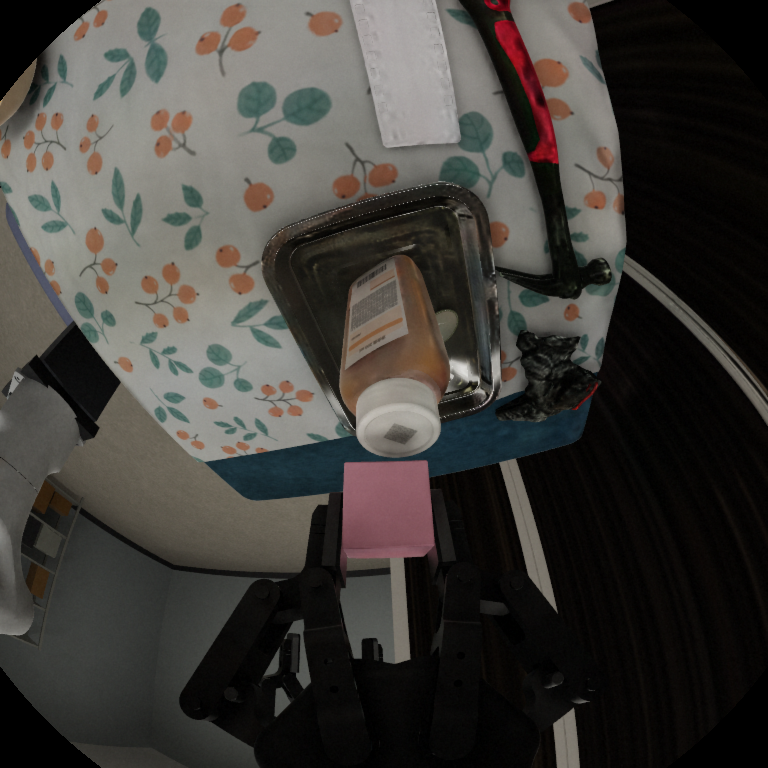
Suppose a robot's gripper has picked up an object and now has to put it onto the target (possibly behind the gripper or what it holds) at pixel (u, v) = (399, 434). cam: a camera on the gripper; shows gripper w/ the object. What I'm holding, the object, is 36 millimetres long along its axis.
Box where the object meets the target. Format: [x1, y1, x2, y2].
[280, 370, 500, 590]
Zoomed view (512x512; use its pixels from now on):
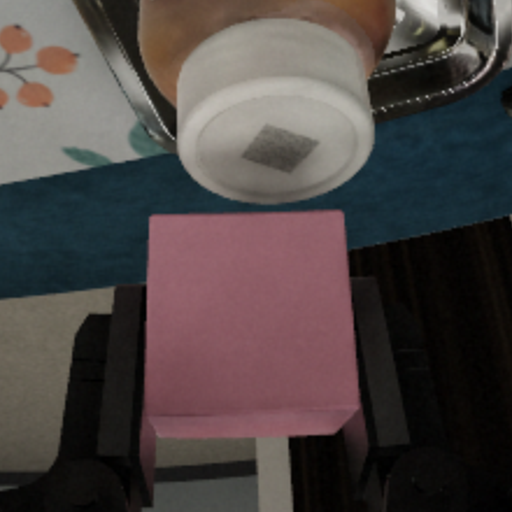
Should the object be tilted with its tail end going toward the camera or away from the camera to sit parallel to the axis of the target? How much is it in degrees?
Toward, 10 degrees
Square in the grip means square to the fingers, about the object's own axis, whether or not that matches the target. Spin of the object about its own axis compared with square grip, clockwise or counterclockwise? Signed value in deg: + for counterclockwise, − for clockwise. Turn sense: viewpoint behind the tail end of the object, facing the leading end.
0
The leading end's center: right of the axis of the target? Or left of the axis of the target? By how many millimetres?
Left, 7.8 mm
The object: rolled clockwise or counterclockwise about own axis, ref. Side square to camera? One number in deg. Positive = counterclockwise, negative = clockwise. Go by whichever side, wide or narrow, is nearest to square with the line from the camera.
-1
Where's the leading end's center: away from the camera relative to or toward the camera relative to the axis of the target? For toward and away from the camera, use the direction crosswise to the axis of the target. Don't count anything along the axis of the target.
Away
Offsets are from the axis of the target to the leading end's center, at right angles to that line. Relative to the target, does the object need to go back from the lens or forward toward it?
Forward toward the lens, 6.2 mm.
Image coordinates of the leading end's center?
[243, 244]
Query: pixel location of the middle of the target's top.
[277, 150]
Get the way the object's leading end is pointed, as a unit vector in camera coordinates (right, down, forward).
[-0.02, -0.80, 0.61]
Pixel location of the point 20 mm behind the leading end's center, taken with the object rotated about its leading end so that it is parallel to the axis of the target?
[248, 336]
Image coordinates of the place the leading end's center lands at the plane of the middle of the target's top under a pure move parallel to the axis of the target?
[240, 171]
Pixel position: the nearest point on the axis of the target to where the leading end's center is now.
[283, 225]
